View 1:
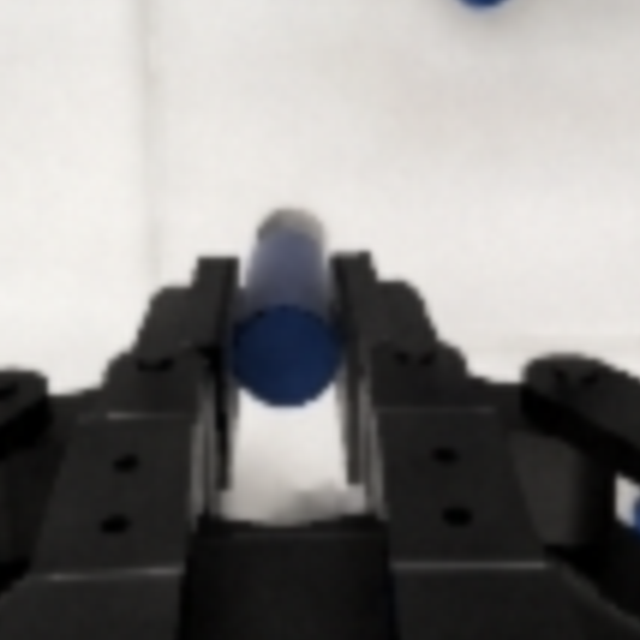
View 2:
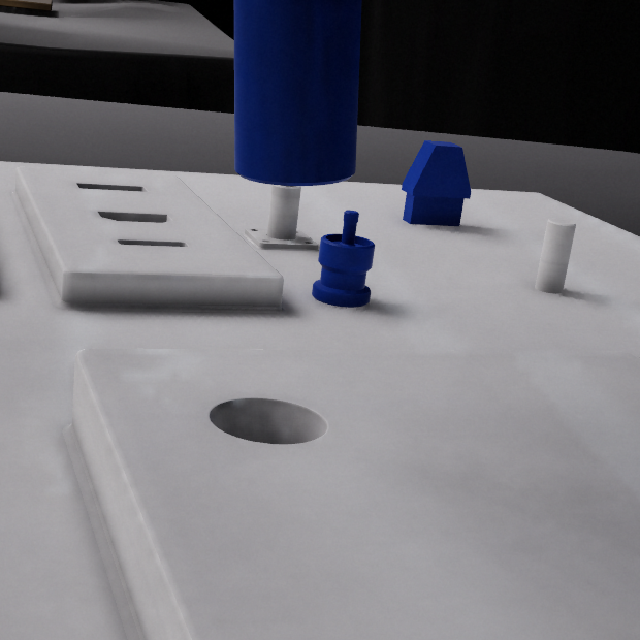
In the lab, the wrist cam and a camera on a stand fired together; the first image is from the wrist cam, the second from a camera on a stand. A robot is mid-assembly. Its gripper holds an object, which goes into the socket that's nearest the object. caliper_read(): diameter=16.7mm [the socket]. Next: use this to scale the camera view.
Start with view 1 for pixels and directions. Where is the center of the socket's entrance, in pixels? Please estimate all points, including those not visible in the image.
(291, 242)
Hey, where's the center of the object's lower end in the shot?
(287, 268)
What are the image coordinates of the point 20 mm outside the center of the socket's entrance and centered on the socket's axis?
(290, 255)
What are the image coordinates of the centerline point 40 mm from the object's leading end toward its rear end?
(285, 337)
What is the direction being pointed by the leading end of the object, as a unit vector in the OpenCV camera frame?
[0.00, -0.19, 0.98]
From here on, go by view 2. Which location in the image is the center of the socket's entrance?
(268, 419)
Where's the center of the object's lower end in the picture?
(295, 173)
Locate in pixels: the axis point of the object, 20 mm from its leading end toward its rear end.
(297, 15)
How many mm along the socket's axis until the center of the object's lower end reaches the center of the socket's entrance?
35.3 mm
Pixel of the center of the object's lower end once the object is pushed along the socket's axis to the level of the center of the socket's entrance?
(267, 418)
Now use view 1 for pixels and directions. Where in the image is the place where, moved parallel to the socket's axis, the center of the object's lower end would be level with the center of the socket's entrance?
(289, 242)
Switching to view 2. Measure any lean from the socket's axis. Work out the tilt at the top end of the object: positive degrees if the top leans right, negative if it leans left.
-5°
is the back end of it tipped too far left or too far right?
left
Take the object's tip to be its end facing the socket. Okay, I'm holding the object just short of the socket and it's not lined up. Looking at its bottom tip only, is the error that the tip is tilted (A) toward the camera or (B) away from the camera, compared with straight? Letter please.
B
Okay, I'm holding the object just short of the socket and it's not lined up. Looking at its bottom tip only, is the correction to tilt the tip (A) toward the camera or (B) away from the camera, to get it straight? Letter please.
A
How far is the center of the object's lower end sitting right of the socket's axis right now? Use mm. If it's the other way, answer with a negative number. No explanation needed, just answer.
-0.1
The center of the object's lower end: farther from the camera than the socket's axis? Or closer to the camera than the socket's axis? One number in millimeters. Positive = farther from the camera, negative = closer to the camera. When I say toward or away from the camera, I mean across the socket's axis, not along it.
+0.4
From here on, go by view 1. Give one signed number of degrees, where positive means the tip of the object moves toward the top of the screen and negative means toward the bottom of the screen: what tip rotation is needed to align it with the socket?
-6
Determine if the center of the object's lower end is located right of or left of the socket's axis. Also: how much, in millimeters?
Left, 0.4 mm
